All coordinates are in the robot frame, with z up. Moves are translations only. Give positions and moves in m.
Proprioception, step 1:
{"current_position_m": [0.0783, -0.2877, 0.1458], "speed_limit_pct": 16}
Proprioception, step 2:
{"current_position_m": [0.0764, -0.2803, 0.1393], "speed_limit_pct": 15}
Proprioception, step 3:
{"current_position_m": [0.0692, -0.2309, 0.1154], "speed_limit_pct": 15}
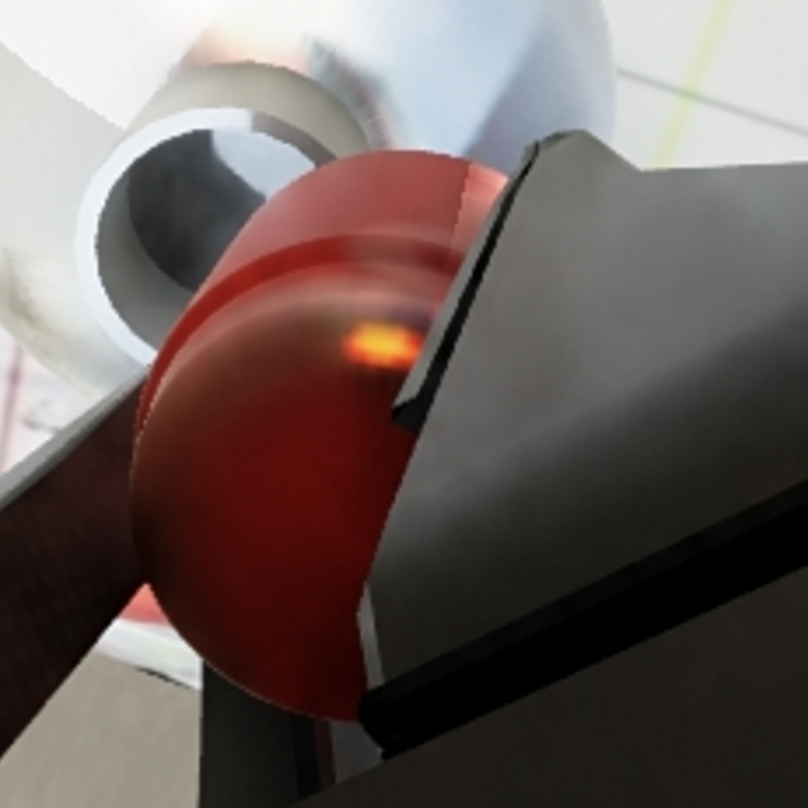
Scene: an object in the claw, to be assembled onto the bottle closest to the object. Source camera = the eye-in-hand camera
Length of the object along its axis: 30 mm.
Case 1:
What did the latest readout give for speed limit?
15%
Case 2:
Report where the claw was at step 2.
[0.0764, -0.2803, 0.1393]
